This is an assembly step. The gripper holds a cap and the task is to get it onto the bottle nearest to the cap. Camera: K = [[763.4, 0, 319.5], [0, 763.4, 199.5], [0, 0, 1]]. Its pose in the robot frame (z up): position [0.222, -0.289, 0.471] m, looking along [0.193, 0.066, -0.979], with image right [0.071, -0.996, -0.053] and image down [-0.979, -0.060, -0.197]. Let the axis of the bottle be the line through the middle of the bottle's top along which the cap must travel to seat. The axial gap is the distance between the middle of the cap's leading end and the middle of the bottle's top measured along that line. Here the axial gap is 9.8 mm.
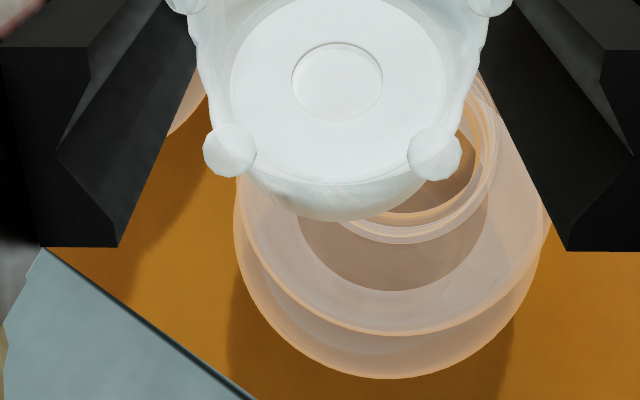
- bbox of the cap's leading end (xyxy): [232, 31, 445, 222]
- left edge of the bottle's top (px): [305, 126]
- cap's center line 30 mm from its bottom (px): [335, 26]
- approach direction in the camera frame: [0.05, 0.20, 0.98]
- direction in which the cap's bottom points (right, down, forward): [0.04, 0.36, 0.93]
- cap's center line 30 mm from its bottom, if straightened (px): [332, 59]
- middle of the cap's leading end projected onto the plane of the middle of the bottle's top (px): [339, 136]
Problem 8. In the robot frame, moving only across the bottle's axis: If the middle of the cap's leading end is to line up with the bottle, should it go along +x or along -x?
+x
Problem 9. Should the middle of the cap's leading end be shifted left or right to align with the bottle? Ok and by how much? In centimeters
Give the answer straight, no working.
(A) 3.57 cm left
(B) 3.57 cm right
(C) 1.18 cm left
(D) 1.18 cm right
D
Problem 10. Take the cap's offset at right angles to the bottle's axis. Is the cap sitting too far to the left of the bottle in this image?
Yes
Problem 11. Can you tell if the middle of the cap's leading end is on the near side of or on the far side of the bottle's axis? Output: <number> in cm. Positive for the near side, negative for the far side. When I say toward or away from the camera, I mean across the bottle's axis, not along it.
+0.19
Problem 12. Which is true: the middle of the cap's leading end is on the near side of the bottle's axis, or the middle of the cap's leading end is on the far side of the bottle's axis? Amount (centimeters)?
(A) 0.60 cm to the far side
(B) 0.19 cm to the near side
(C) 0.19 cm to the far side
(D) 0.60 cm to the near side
B
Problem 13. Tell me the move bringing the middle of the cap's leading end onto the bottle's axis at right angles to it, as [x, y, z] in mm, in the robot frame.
[2.1, -11.7, 0.0]
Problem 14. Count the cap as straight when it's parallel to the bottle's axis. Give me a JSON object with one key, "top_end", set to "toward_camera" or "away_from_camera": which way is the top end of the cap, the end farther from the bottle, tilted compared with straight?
{"top_end": "away_from_camera"}
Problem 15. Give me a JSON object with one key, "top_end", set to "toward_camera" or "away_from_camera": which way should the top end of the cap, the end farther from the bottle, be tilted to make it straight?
{"top_end": "toward_camera"}
